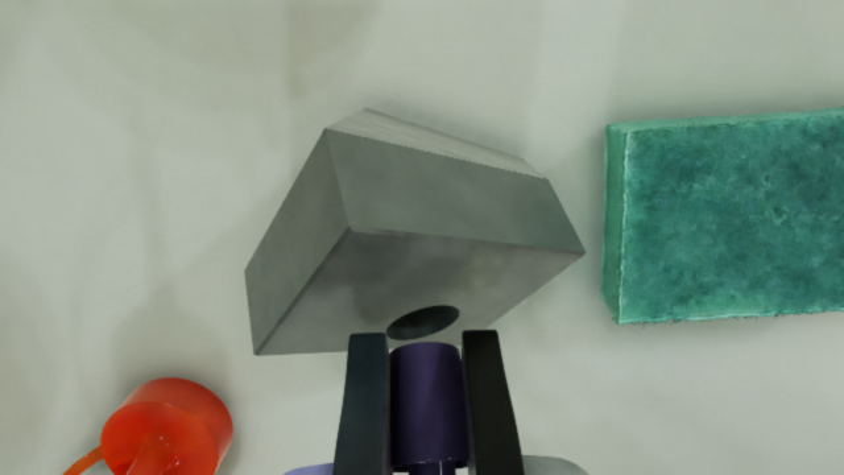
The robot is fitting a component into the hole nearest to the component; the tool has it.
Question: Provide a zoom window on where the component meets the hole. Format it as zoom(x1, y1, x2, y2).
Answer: zoom(270, 185, 560, 475)
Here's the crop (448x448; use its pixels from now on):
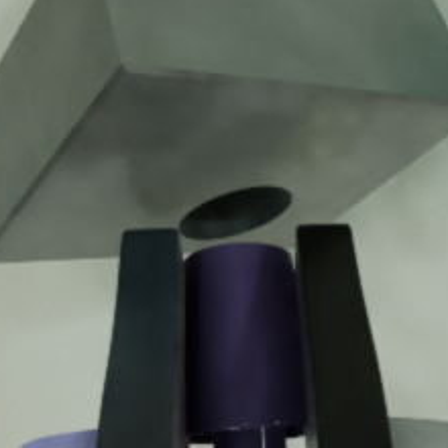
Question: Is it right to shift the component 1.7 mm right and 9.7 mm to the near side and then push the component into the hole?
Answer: No. That move goes the wrong way. Swing the component's back end 12° right, pivoting on its leading end. Shift the component 1.7 mm right and 9.7 mm to the far side. Then push it straight in.
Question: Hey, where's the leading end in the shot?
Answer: (237, 259)
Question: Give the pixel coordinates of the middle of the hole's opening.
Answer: (236, 214)
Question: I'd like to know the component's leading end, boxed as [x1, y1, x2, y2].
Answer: [182, 241, 292, 275]
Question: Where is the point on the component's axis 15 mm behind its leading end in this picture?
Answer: (244, 370)
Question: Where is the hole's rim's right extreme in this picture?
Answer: (292, 197)
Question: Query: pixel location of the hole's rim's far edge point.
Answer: (241, 233)
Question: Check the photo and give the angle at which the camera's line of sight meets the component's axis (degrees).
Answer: 73
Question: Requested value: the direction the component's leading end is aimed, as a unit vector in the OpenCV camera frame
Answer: [-0.06, -0.86, 0.50]
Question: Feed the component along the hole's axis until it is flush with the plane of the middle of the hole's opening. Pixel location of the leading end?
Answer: (218, 195)
